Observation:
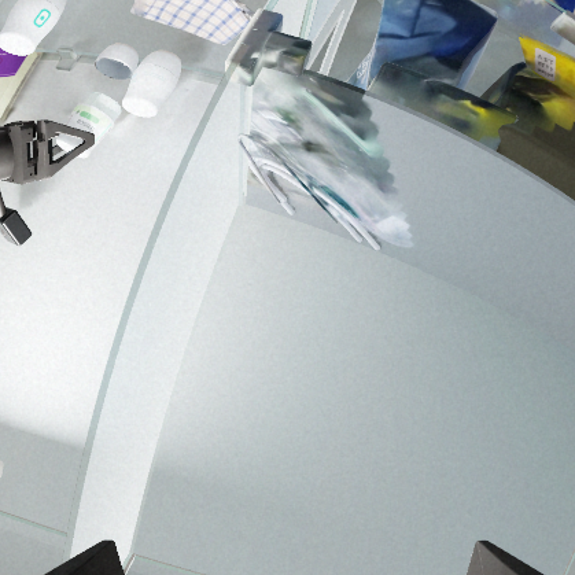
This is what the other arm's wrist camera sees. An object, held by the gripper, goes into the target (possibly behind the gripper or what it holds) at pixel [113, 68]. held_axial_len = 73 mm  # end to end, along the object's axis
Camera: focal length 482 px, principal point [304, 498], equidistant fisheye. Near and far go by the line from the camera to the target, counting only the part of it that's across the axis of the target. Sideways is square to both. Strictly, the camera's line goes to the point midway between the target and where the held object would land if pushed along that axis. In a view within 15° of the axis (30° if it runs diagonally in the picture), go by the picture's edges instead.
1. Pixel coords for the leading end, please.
[106, 102]
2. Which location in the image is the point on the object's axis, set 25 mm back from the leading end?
[94, 117]
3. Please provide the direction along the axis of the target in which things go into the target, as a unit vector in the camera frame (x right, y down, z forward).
[0.32, -0.92, -0.20]
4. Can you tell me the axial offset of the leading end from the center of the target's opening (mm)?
53 mm
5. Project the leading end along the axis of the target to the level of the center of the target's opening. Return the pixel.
[124, 69]
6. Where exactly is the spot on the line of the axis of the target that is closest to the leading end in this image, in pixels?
[95, 101]
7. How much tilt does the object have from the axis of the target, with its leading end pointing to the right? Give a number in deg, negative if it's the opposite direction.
11
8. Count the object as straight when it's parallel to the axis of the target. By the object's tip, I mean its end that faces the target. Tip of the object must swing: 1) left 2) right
1
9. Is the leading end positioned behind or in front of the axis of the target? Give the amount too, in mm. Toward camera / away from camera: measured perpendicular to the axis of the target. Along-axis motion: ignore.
Hard to tell from this view: probably between 17 mm in front and 2 mm in front. I'd look again from closer, or from another side.
